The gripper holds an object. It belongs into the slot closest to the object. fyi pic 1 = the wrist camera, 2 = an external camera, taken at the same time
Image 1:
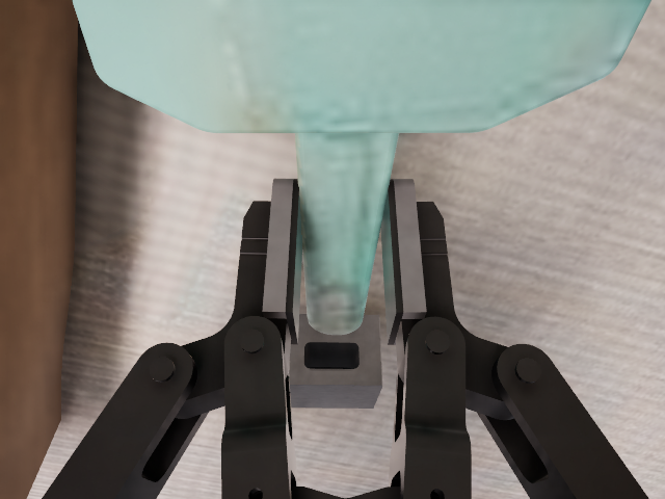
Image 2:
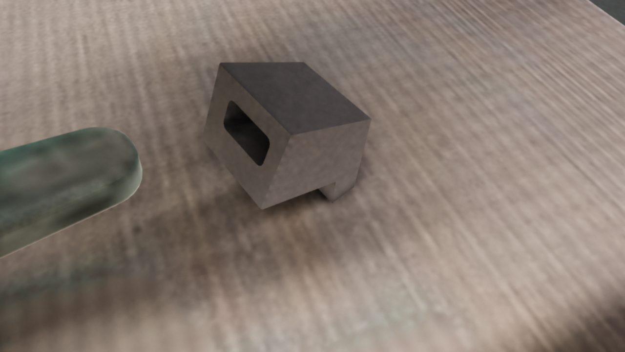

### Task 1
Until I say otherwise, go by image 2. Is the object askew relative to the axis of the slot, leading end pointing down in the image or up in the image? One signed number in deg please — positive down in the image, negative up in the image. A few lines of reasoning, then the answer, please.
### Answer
Leading end at (136, 152)
20 mm back along its center line: (34, 189)
If it were straight, that would be at (28, 171)
The difference has a component of 19.0 px down in the image
At about 5.23 px/mm, that's 19.0 / 5.23 = 3.6 mm
Its back end leans asin(3.6 / 20) = 10° that way, so its leading end points up in the image
Final answer: -10

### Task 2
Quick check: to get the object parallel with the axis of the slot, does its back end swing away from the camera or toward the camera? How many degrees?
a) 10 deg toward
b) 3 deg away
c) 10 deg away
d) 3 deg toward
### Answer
a
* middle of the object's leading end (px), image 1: (335, 325)
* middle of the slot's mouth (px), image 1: (331, 355)
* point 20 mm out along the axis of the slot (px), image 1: (333, 337)
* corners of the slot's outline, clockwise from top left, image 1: (304, 342), (358, 342), (359, 369), (304, 368)
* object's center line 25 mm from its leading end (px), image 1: (337, 276)
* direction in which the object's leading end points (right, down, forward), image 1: [-0.03, 0.68, 0.73]
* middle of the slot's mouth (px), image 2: (245, 132)
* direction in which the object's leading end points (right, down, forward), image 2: [0.74, -0.40, 0.53]
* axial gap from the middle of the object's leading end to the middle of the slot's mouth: 30.7 mm
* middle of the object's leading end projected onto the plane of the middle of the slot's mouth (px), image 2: (245, 133)
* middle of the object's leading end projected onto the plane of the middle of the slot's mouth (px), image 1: (331, 355)

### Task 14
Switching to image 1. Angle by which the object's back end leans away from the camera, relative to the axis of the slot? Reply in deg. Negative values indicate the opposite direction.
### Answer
+14

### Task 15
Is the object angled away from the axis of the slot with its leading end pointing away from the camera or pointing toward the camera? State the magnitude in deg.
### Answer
14 deg toward
